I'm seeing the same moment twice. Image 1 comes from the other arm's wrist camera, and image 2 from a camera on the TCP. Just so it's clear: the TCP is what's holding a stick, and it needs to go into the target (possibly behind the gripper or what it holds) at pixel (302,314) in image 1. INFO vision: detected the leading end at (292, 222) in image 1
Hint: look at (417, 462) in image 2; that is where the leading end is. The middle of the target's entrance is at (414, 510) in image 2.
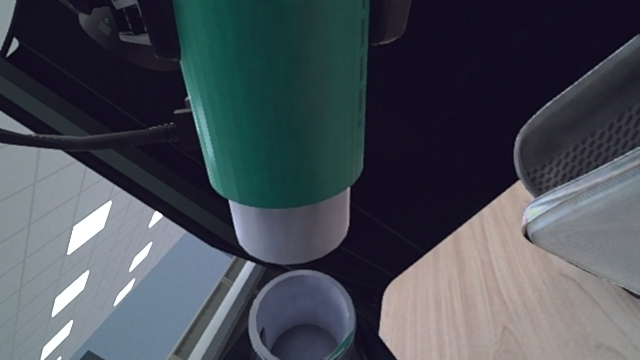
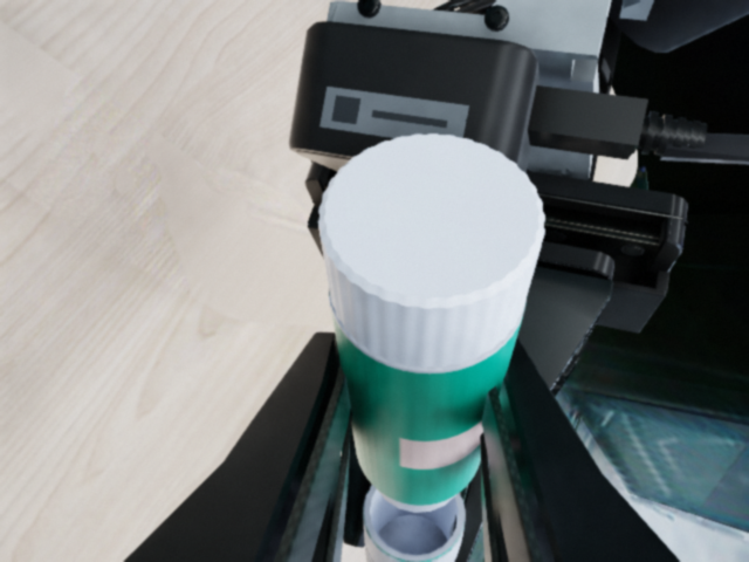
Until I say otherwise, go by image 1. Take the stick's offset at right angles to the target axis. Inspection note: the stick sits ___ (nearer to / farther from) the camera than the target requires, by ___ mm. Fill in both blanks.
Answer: Farther from, 2.8 mm
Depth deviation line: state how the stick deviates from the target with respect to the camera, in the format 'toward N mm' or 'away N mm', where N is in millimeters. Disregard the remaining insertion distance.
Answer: away 2.8 mm
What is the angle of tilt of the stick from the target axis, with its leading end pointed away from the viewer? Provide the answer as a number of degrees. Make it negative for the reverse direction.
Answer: -9
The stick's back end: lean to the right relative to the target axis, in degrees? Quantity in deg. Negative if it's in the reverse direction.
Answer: -1
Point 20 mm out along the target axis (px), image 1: (298, 265)
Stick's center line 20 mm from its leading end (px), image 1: (282, 117)
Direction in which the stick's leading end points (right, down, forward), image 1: [0.03, 0.83, 0.55]
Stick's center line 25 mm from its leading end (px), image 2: (420, 415)
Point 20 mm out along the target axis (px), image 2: (416, 471)
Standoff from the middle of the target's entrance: 29.5 mm
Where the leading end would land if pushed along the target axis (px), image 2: (413, 522)
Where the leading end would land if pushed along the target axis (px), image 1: (299, 303)
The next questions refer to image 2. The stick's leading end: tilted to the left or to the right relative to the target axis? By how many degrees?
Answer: 0°
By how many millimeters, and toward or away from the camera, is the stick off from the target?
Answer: 2.8 mm toward the camera.
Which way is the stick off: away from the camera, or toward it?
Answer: toward
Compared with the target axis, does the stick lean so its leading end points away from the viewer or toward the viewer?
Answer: Away
